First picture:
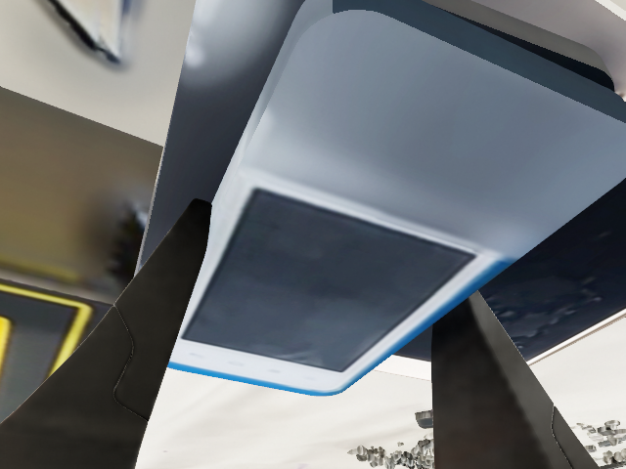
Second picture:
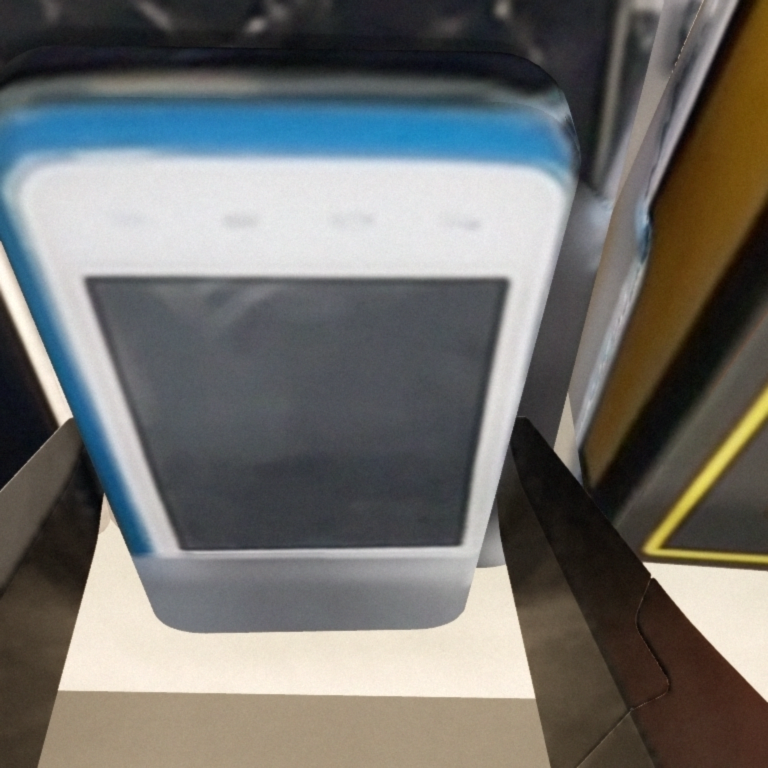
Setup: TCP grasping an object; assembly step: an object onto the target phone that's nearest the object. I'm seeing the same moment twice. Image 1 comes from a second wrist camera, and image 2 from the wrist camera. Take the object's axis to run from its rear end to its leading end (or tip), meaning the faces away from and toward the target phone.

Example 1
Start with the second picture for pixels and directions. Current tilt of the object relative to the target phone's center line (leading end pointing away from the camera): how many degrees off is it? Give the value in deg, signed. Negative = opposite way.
0
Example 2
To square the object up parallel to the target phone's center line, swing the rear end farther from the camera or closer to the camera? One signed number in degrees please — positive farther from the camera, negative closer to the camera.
0
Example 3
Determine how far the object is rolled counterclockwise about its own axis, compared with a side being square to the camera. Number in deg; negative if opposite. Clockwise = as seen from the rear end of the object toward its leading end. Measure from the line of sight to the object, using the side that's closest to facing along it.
3
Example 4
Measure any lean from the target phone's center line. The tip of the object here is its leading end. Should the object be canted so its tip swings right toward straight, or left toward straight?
Right
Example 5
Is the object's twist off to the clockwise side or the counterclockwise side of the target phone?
clockwise
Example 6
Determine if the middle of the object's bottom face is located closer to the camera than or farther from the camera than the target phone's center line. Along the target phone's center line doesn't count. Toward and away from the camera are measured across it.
farther
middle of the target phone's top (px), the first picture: [302, 258]
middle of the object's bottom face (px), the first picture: [331, 251]
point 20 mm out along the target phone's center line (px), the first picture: [301, 329]
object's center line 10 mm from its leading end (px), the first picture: [330, 286]
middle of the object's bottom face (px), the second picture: [302, 411]
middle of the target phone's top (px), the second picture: [326, 362]
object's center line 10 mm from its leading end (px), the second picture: [300, 465]
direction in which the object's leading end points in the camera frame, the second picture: [-0.03, -0.78, 0.62]
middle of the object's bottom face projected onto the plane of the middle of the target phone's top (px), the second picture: [303, 398]
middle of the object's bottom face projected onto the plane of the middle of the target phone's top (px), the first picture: [330, 242]
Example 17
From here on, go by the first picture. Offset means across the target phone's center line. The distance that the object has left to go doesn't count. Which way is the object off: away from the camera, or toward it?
toward
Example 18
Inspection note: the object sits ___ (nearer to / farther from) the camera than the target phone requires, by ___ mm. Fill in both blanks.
Nearer to, 6.5 mm
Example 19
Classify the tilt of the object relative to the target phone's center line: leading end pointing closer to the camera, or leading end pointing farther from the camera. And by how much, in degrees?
farther, 1°
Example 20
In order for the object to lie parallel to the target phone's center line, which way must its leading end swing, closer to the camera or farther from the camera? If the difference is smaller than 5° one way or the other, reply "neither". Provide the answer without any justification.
neither
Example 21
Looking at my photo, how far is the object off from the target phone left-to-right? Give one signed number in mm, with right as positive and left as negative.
+7.1 mm
